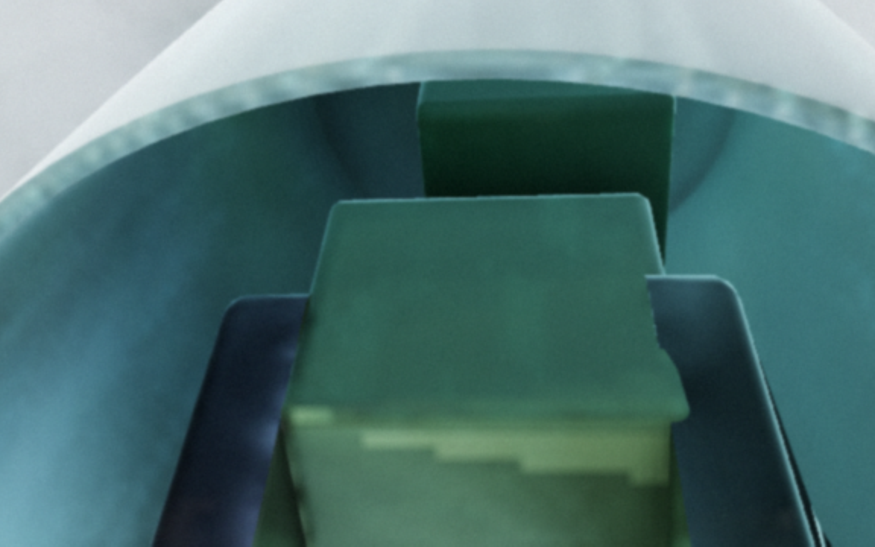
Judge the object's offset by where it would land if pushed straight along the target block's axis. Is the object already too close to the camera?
Yes
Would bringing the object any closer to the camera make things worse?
Yes
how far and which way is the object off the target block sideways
5.0 mm left
